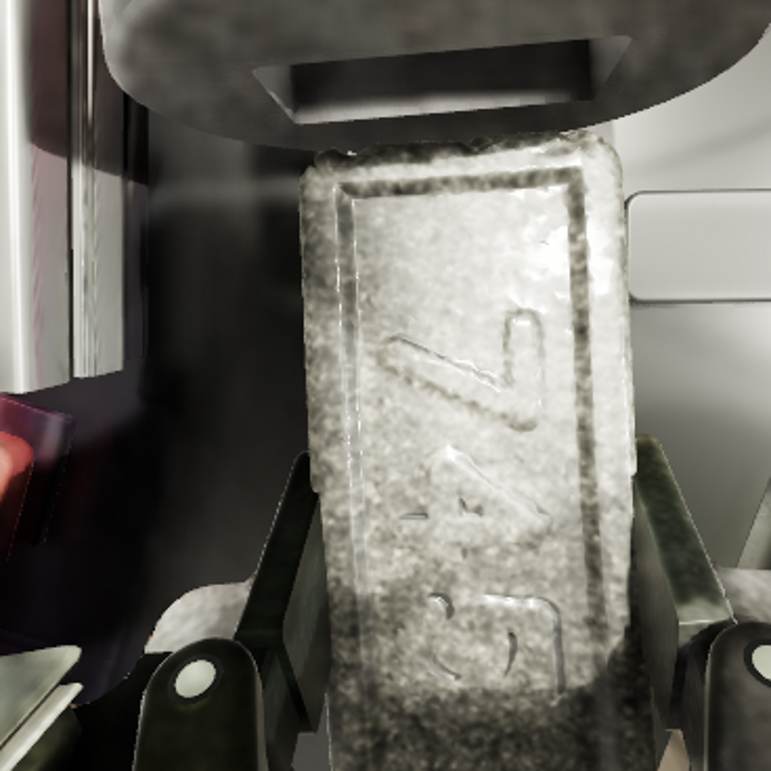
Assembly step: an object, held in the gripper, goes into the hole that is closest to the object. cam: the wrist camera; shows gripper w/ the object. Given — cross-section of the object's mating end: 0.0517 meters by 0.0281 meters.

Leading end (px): [456, 157]
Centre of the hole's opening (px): [441, 86]
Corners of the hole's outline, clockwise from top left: [241, 68], [639, 34], [593, 99], [296, 124]
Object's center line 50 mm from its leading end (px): [474, 445]
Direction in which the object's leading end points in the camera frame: [-0.06, -1.00, 0.02]
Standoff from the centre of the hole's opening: 8.4 mm
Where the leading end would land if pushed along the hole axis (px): [453, 107]
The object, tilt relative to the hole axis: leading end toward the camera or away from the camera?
Away
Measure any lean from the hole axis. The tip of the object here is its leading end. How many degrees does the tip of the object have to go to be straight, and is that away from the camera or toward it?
7°, toward the camera
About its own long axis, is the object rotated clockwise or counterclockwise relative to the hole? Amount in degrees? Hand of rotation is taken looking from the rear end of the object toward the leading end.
Counterclockwise, 3°
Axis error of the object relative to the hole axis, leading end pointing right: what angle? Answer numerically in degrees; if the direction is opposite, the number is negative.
1
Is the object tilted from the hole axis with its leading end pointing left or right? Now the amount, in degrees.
Right, 1°
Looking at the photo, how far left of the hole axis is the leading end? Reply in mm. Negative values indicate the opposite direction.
-1.7
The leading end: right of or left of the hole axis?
Right
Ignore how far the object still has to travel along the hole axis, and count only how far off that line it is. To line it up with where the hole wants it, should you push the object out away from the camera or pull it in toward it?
Pull in
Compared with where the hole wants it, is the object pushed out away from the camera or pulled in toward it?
Pushed out
